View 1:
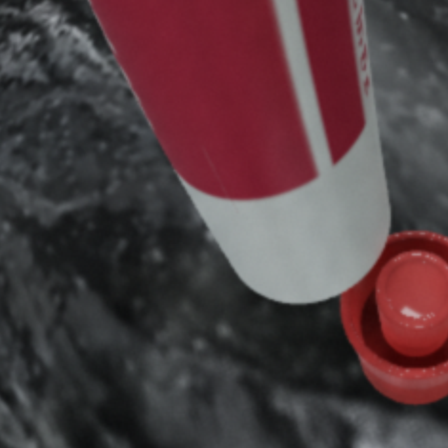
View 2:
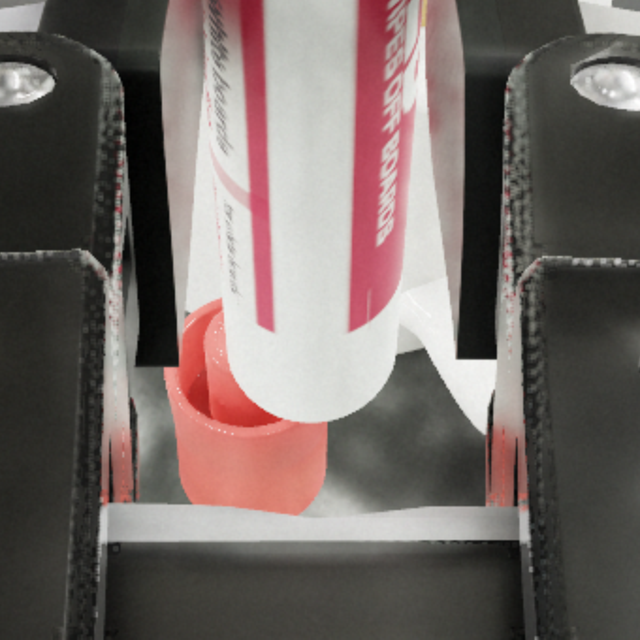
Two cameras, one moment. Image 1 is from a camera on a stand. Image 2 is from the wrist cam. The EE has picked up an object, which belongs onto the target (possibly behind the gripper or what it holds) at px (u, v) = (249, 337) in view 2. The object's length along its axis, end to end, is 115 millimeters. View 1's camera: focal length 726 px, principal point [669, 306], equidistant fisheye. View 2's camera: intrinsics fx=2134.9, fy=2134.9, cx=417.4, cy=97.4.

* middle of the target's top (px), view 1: [416, 288]
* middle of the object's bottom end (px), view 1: [308, 226]
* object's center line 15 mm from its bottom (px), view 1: [275, 135]
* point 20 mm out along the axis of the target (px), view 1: [420, 214]
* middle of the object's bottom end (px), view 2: [311, 347]
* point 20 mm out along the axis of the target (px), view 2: [245, 225]
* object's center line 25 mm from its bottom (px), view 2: [311, 225]
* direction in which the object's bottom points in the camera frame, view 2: [-0.04, 0.54, 0.84]
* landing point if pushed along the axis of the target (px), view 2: [311, 411]
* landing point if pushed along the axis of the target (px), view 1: [320, 270]
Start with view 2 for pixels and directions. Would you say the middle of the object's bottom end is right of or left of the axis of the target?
right
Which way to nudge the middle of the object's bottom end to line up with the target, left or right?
left
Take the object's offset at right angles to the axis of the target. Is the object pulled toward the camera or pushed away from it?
pulled
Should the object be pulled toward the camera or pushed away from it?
pushed
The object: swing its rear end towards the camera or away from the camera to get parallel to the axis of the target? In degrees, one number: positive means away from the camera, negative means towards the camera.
+7
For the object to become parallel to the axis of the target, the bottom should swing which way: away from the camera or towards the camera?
towards
